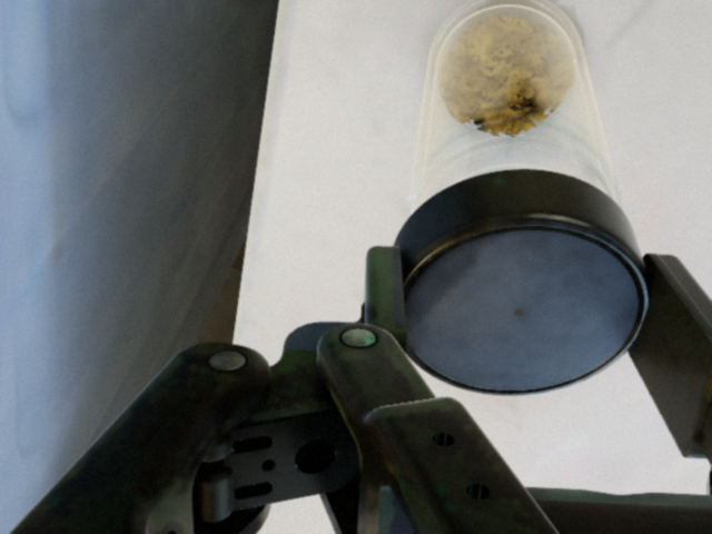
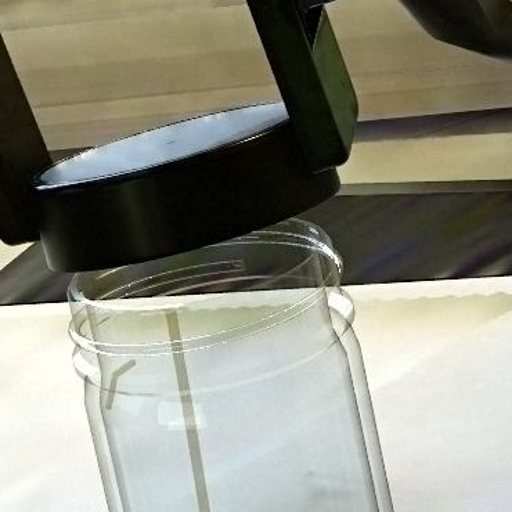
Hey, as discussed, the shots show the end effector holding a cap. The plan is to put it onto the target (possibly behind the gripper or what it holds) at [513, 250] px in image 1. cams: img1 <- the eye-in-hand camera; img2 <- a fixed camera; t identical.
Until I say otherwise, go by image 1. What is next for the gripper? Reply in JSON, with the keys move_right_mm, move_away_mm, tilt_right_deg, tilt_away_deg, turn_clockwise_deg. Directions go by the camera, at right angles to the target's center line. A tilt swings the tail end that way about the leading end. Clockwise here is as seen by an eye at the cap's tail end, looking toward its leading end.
{"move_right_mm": 0.6, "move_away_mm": -0.2, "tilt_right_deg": -5, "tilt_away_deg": -8, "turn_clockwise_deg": 0}
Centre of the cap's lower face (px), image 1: (511, 266)
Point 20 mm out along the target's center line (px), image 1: (515, 307)
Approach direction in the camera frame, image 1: [0.14, -0.57, 0.81]
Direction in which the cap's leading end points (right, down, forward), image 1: [0.03, -0.68, 0.73]
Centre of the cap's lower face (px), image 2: (194, 225)
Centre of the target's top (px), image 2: (197, 259)
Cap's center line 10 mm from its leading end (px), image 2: (178, 167)
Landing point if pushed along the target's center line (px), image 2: (201, 258)
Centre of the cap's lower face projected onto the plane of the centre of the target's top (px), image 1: (511, 251)
